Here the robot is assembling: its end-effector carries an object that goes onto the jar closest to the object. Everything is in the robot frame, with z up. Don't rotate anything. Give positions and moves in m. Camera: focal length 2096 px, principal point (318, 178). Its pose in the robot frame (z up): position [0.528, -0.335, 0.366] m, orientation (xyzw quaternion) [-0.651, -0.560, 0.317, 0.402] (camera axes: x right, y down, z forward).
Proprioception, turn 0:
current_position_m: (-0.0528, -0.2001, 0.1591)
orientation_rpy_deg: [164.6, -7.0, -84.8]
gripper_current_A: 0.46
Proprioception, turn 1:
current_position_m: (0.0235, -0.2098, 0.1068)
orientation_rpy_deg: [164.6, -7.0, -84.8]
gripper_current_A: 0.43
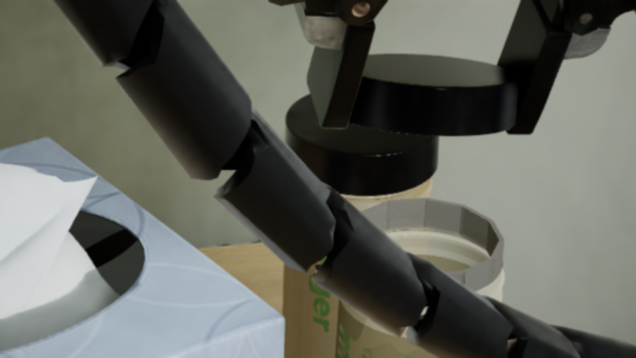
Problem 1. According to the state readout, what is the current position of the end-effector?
(0.0235, -0.2098, 0.1068)
